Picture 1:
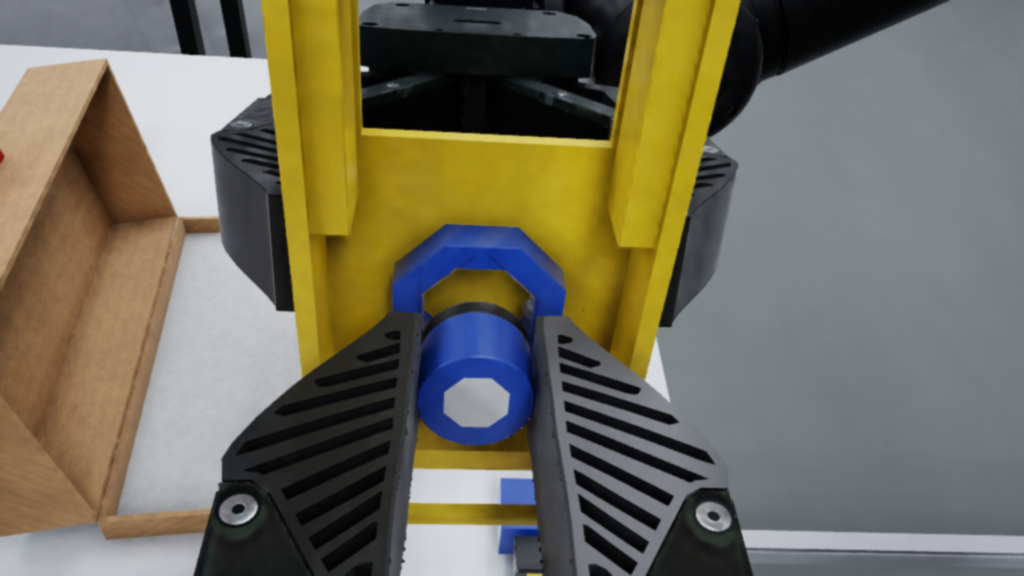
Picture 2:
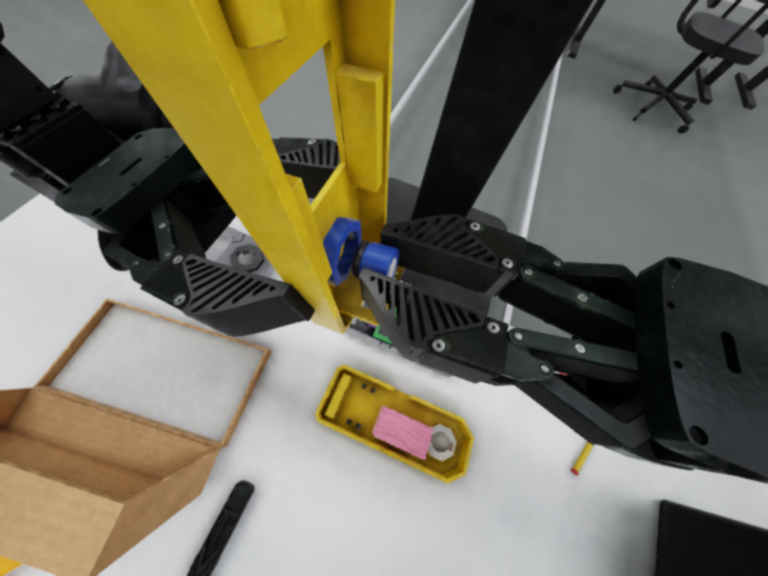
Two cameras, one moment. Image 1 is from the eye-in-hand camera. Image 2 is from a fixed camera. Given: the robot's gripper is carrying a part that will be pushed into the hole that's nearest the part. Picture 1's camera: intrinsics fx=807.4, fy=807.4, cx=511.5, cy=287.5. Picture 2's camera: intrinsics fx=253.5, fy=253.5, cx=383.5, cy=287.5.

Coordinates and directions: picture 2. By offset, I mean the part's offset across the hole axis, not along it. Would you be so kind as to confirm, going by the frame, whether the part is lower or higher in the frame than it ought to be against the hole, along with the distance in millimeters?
Lower, 0.7 mm
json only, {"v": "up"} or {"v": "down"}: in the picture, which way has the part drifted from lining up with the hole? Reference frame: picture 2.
{"v": "down"}
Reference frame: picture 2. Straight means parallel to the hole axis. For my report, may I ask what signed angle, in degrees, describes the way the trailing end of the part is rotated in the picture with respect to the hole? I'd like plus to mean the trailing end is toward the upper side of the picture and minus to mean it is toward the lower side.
+2°
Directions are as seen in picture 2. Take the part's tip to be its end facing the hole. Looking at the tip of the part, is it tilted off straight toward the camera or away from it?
Away
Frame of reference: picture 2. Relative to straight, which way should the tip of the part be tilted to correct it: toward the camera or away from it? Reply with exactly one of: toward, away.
toward
